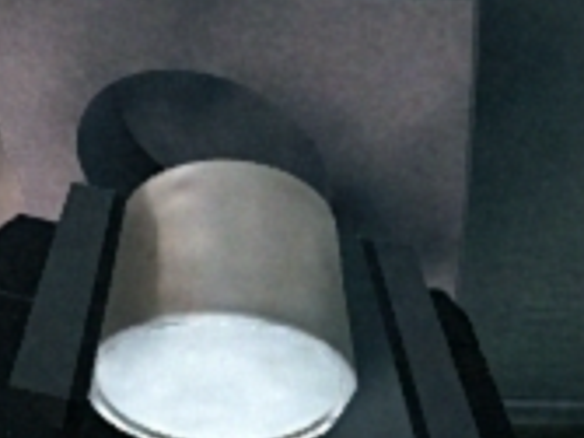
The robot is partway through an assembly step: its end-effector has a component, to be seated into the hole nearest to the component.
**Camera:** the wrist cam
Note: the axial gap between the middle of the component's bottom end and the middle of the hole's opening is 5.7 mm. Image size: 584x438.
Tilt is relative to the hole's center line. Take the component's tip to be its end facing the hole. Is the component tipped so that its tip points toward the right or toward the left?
Its tip points toward the left.
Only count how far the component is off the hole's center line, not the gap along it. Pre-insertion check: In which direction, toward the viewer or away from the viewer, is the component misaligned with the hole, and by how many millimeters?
Away from the viewer, 2.2 mm
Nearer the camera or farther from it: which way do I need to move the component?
Nearer the camera.
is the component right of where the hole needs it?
yes
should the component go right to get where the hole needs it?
no
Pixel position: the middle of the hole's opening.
(199, 176)
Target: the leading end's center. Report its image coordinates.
(227, 235)
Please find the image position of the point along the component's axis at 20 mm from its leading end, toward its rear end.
(220, 365)
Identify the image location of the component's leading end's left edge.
(120, 211)
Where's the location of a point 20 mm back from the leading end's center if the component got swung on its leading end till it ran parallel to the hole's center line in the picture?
(180, 359)
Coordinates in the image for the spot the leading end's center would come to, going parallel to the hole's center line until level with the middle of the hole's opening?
(239, 204)
